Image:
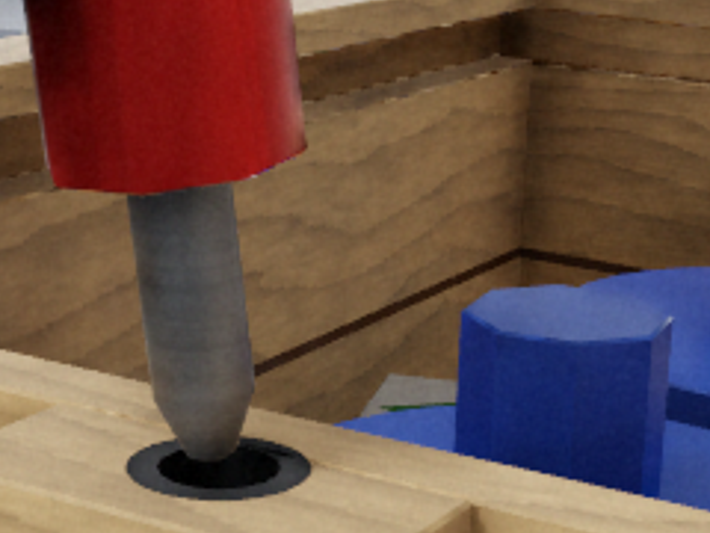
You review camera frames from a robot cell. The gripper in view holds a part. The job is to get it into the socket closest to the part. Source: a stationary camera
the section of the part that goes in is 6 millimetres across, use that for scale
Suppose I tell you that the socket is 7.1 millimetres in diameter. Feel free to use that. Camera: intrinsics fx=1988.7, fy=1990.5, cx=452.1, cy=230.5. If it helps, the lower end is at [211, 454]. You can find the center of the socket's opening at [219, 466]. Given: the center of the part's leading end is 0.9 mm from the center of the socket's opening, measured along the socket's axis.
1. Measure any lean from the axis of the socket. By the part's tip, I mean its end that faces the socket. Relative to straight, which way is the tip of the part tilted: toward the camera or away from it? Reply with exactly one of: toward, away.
away

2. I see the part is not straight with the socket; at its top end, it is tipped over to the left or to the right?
It is tipped to the left.

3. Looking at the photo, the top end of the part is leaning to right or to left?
left
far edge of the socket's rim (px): [219, 445]
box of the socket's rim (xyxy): [158, 445, 280, 488]
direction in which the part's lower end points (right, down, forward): [0.08, 0.95, 0.29]
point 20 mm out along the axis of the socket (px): [226, 136]
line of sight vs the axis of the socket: 69 deg
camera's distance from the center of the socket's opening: 12.0 cm
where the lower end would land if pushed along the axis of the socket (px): [211, 469]
